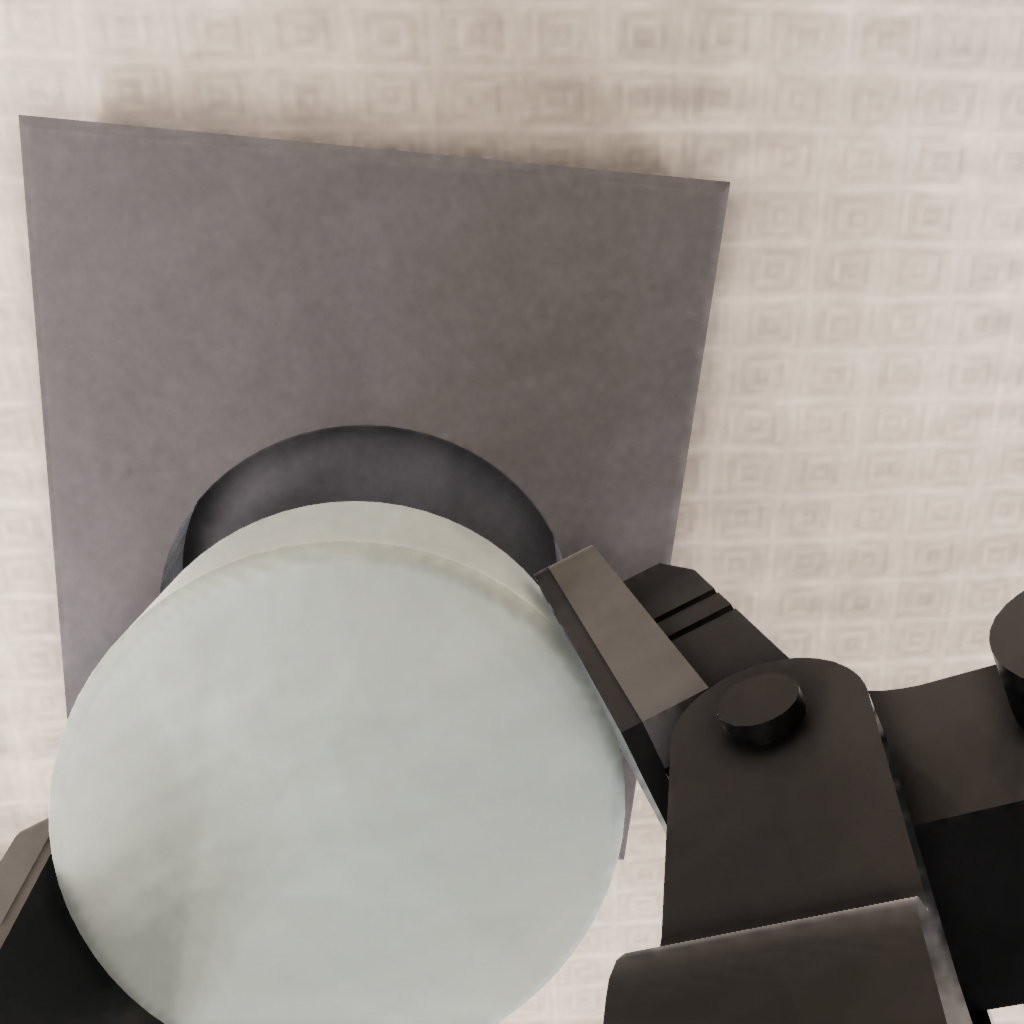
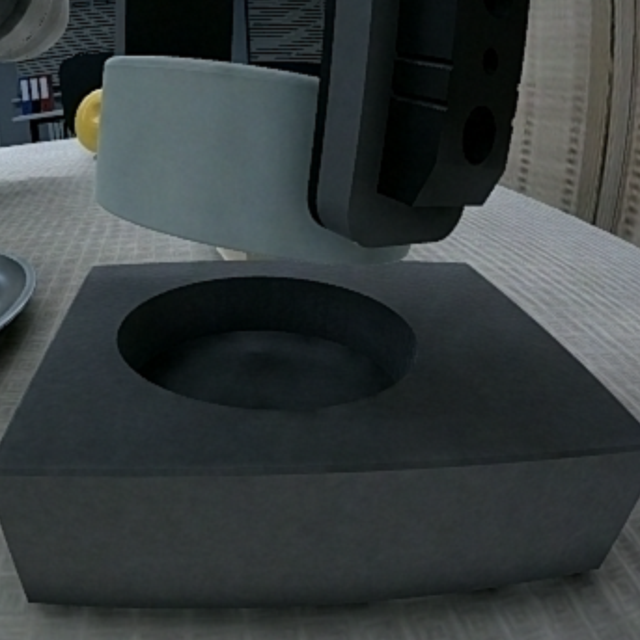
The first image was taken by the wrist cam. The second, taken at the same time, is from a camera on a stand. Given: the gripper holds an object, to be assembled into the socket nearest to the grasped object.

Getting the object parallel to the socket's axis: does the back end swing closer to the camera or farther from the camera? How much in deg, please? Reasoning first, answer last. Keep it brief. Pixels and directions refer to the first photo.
If it were straight, the object would be seen about 33° from end-on
It's seen about 23° from end-on
Its back end leans 33 - 23 = 10° closer to the camera, so its leading end points farther from the camera
=> farther, 10°

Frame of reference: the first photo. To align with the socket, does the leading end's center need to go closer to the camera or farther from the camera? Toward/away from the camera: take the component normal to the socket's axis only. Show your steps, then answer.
The first photo: leading end at x=357, y=726, socket at x=369, y=621
The second photo: leading end at x=253, y=210, socket at x=267, y=326
Let g be the gap along the axis, d the offset away from the first photo's camera, and s the offset to the right in the first photo
s ≈ -0.2 mm
In the first photo it looks 11.7 mm out along the axis: 0.45 g + 0.89 d = 11.7
In the second photo it looks 19.0 mm out along the axis: 0.91 g - 0.03 d - 0.42 s = 19.0
Solving: g = 20.9 mm, d = 2.6 mm
=> closer

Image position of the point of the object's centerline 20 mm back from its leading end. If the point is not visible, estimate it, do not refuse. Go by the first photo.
x=347, y=814

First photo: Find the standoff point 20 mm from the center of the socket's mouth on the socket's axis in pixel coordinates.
x=362, y=702

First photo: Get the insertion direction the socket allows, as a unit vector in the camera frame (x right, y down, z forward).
[-0.10, -0.35, 0.93]

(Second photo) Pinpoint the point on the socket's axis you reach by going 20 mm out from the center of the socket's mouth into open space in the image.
x=269, y=216

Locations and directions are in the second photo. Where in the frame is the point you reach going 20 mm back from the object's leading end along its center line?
x=272, y=91

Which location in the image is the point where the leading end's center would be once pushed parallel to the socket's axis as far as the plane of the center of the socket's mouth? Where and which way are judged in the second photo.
x=253, y=326

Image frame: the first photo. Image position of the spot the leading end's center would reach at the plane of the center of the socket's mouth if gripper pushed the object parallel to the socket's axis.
x=366, y=639
